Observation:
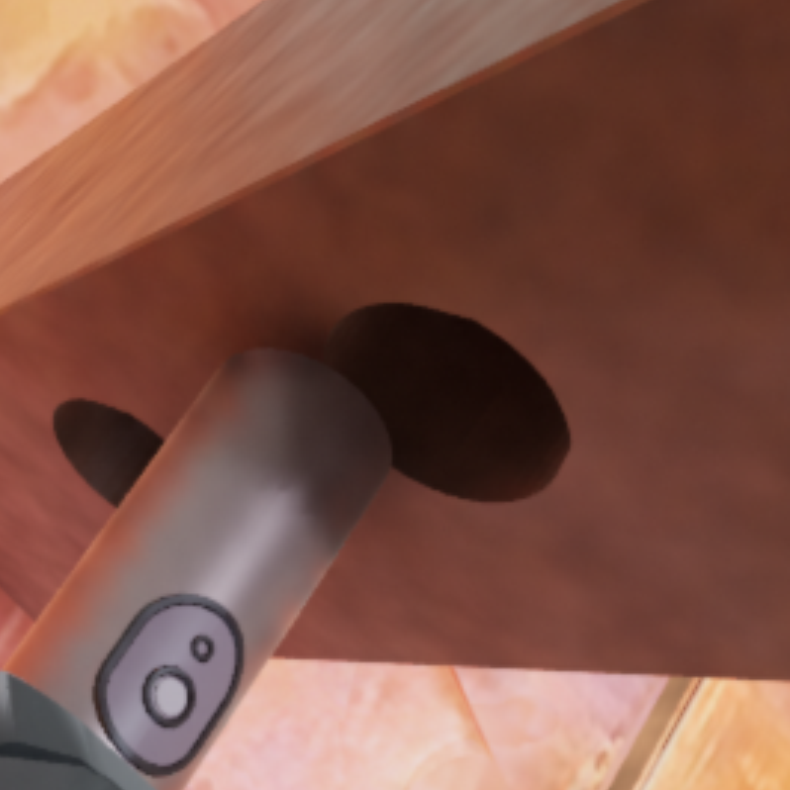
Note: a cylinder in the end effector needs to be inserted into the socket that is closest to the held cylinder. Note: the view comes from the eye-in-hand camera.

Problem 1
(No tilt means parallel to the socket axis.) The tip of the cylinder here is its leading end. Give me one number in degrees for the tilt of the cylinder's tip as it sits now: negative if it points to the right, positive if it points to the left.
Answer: +3°
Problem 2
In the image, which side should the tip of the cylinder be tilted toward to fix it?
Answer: Right
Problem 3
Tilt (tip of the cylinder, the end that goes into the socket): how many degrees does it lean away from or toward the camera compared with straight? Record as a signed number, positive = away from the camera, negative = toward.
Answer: 6°
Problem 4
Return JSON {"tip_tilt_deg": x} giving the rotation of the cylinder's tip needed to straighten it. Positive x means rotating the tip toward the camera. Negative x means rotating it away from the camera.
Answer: {"tip_tilt_deg": 6}
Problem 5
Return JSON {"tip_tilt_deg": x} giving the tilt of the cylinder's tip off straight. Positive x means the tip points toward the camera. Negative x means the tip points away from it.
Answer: {"tip_tilt_deg": -6}
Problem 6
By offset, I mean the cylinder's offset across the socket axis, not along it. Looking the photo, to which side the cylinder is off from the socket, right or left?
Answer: Left
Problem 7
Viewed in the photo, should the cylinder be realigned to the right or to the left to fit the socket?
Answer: Right
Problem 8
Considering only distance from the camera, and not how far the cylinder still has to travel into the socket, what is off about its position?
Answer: It is too far from the camera
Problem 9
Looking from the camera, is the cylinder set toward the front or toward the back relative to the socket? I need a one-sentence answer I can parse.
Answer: It is set toward the back.
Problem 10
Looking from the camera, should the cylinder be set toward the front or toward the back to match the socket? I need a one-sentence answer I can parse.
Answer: It should be set toward the front.
